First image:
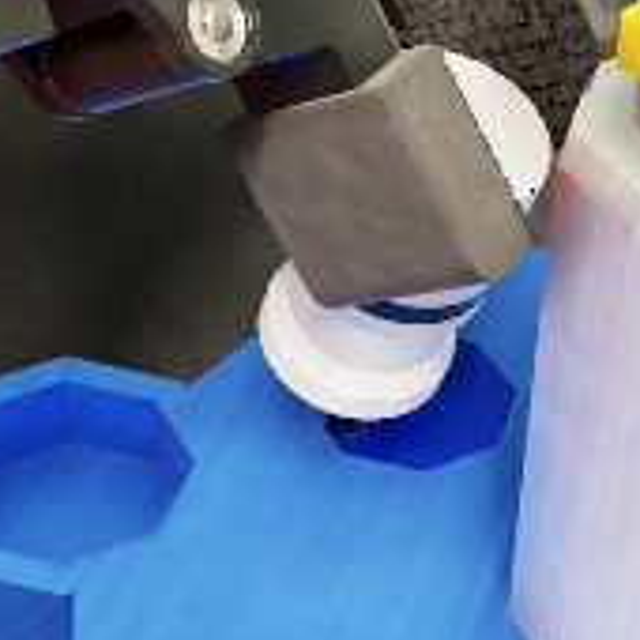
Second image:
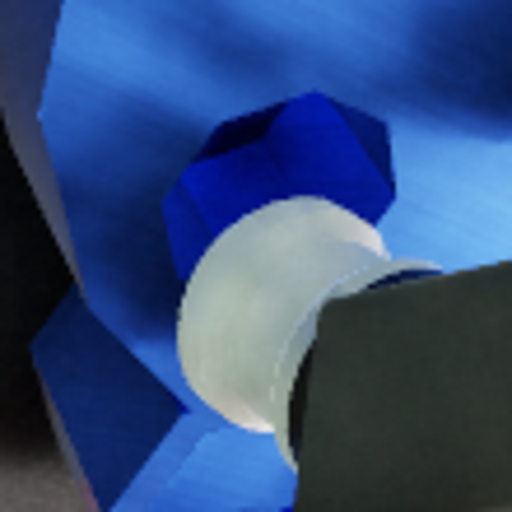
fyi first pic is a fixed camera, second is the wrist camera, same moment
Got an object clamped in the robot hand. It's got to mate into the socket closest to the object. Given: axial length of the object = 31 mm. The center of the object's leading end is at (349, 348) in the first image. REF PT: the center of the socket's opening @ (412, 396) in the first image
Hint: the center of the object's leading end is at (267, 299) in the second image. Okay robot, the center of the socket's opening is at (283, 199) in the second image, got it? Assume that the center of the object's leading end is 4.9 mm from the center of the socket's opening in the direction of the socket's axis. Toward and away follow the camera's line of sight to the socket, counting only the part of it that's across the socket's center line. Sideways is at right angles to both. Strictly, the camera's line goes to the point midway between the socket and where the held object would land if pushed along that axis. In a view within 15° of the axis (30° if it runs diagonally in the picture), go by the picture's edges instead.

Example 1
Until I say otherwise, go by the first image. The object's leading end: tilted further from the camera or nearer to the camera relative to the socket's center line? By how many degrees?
9° further
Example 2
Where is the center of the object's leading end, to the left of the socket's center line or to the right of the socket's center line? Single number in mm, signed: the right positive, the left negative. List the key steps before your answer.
Leading end at (349, 348), socket at (412, 396)
Gap along the axis ≈ 4.9 mm
Pushed straight in, it lands at (348, 387)
Its miss has a component of 64.4 px to the left
Scale that way ≈ 10.57 px/mm
Offset = 64.4 / 10.57 = 6.1 mm
So: -6.1
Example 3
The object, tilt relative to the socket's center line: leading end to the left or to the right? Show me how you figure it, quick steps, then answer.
Leading end at (349, 348)
10 mm back along its center line: (379, 282)
If it were straight, that would be at (351, 266)
The difference has a component of 28.2 px to the right
At about 11.12 px/mm, that's 28.2 / 11.12 = 2.5 mm
Its rear end leans asin(2.5 / 10) = 14° that way, so its leading end points to the left
So: Left
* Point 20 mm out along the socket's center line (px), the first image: (421, 231)
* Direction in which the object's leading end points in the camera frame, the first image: [-0.32, 0.62, 0.72]
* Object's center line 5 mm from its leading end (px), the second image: (305, 325)
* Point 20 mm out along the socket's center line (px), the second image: (385, 362)
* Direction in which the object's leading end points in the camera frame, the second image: [-0.63, -0.32, 0.70]
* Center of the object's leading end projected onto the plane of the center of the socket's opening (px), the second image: (245, 261)
